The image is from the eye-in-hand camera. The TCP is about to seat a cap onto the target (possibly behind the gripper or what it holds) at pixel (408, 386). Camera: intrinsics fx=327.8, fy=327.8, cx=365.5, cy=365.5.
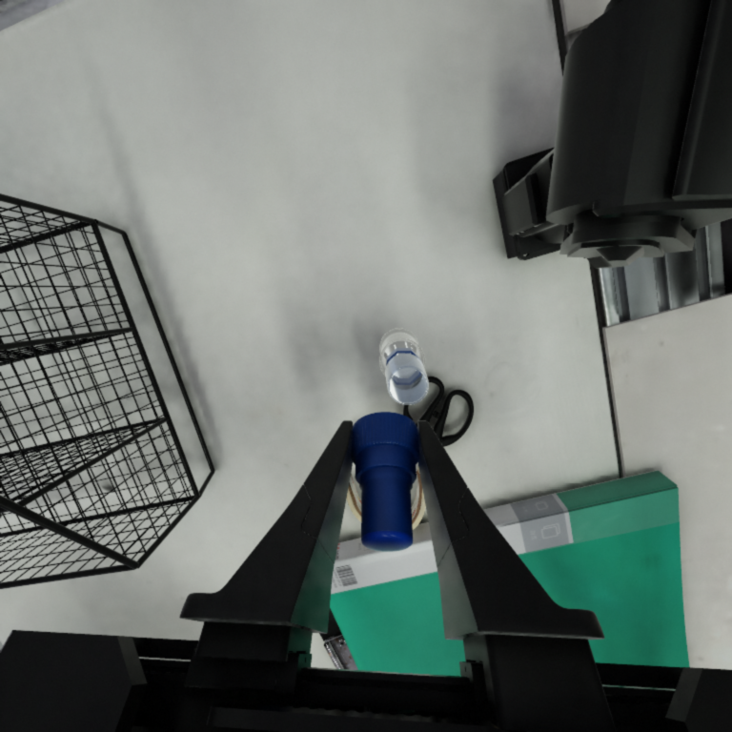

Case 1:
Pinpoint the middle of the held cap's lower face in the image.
[384, 430]
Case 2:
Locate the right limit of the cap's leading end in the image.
[417, 428]
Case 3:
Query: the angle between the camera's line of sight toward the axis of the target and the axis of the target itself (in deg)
17°
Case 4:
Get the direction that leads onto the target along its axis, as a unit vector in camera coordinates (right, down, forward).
[0.06, -0.22, 0.97]
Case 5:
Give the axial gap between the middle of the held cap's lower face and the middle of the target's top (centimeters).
2.49 cm
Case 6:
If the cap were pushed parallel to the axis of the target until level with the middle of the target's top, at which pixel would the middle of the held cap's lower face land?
[384, 409]
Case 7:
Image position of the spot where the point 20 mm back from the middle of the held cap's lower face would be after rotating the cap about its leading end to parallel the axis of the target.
[384, 452]
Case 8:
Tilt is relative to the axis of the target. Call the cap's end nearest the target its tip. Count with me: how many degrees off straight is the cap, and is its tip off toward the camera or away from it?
33 degrees, toward the camera.
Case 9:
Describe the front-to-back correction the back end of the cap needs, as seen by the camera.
Leaning toward the camera
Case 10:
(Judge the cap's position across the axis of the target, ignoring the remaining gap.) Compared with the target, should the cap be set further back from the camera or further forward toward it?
Further forward
